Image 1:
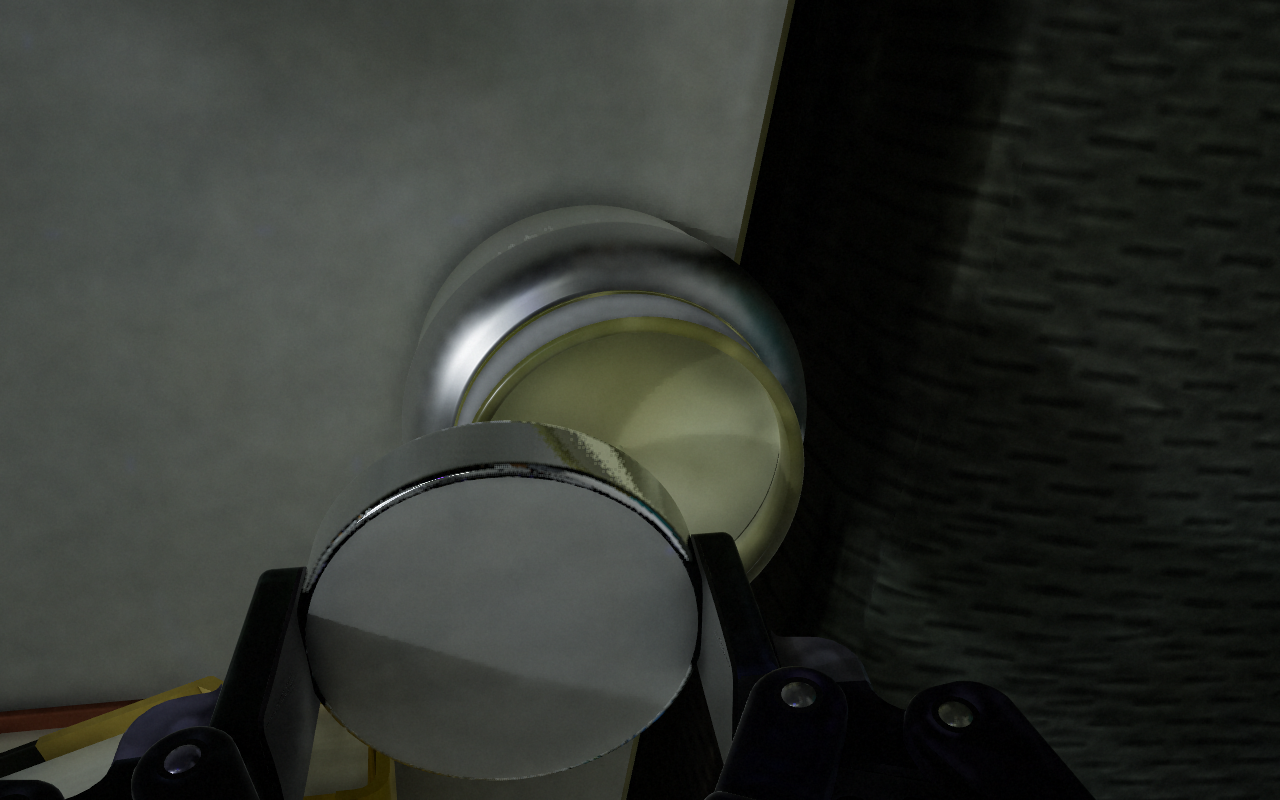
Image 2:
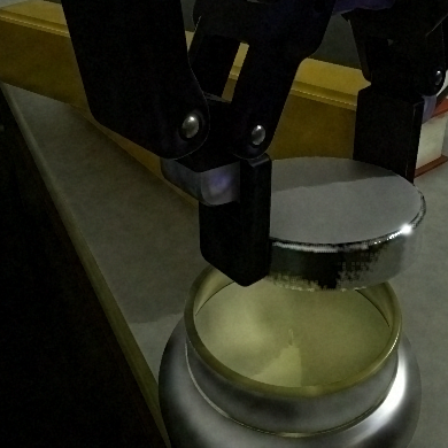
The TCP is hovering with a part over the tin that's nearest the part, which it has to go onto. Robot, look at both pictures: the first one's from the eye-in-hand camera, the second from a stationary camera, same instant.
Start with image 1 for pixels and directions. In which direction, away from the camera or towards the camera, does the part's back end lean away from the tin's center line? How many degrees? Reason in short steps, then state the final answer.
Leading end at [506, 585]
10 mm back along its center line: [506, 624]
If it were straight, that would be at [510, 618]
The difference has a component of 5.5 px away from the camera
At about 5.34 px/mm, that's 5.5 / 5.34 = 1.0 mm
Its back end leans asin(1.0 / 10) = 6° that way, so its leading end points towards the camera
Answer: 6° away

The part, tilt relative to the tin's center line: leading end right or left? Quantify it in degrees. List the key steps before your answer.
Leading end at [506, 585]
10 mm back along its center line: [506, 624]
If it were straight, that would be at [510, 618]
The difference has a component of 5.6 px left
At about 6.38 px/mm, that's 5.6 / 6.38 = 0.9 mm
Its back end leans asin(0.9 / 10) = 5° that way, so its leading end points right
Answer: 5° right

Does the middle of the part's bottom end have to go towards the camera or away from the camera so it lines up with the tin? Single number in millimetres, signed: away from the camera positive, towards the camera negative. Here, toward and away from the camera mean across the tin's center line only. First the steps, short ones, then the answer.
Image 1: leading end at [506, 585], tin at [636, 488]
Image 2: leading end at [318, 232], tin at [292, 301]
Let g be the gap along the axis, d the offset away from image 1's camera, and s the offset to the right in image 1
s ≈ -25.3 mm
In image 1 it looks 6.5 mm out along the axis: 0.48 g + 0.87 d + 0.13 s = 6.5
In image 2 it looks 21.8 mm out along the axis: 0.72 g + 0.38 d - 0.58 s = 21.8
Solving: g = 5.6 mm, d = 8.2 mm
Answer: -8.2

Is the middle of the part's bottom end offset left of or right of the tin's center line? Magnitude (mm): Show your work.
Leading end at [506, 585], tin at [636, 488]
Gap along the axis ≈ 5.6 mm
Pushed straight on, it lands at [503, 567]
Its miss has a component of 148.1 px left
Scale that way ≈ 5.85 px/mm
Offset = 148.1 / 5.85 = 25.3 mm
Answer: 25.3 mm left
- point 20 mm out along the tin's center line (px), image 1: [659, 546]
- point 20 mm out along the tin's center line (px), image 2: [295, 245]
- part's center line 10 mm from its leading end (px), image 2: [319, 203]
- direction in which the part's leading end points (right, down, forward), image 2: [0.01, 0.92, 0.39]
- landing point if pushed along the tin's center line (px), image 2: [317, 246]

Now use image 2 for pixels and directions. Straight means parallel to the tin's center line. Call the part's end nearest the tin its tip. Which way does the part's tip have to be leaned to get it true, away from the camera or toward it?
Away
